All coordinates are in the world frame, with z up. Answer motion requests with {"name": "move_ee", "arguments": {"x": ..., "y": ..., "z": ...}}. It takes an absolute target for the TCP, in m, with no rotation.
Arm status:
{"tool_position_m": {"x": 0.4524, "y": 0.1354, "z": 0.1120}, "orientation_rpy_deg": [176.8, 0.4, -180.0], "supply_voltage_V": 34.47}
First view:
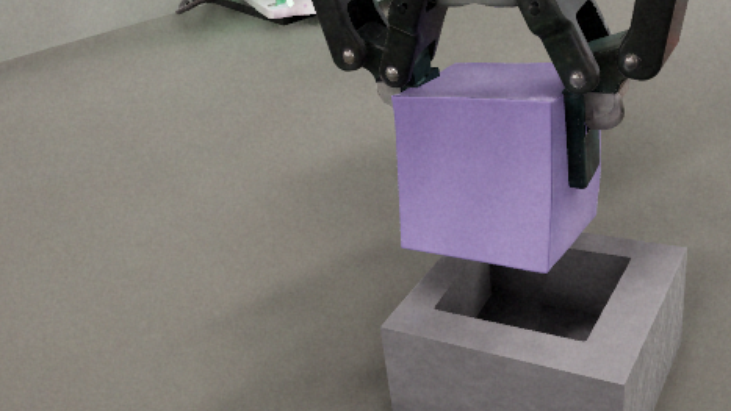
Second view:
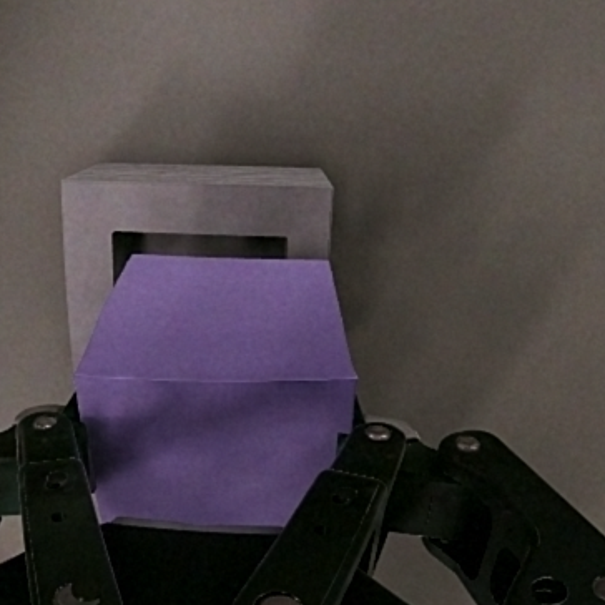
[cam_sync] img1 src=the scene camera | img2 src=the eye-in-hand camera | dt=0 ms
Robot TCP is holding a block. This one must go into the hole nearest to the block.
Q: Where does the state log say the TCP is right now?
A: {"x": 0.4524, "y": 0.1354, "z": 0.1120}
